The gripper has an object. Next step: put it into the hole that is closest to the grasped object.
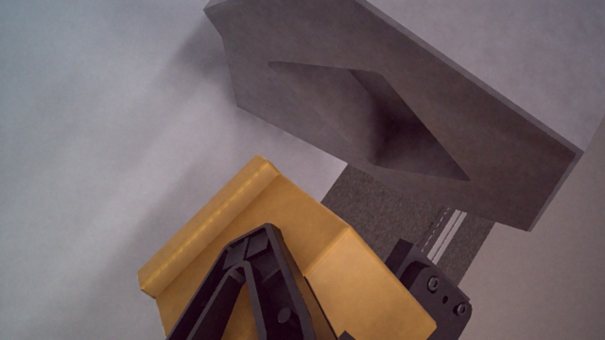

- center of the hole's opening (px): (369, 124)
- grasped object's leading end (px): (348, 239)
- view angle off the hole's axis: 70.6°
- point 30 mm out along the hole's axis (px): (312, 214)
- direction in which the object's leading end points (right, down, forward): [0.70, -0.71, 0.12]
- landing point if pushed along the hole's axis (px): (406, 145)
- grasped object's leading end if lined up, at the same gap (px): (311, 216)
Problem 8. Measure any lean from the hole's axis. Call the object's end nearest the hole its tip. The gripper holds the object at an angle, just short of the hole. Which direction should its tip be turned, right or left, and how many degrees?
Left, 11.6 degrees
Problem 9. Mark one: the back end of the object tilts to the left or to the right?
left
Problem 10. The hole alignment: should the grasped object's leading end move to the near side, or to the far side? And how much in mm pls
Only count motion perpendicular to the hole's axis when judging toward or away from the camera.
far side, 1 mm
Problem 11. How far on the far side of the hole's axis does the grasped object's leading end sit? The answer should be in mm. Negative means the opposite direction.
-1
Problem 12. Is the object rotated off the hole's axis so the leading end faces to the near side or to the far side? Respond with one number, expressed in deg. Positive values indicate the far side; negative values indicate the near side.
-1.2
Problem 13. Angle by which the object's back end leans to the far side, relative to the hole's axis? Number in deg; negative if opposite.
1.2
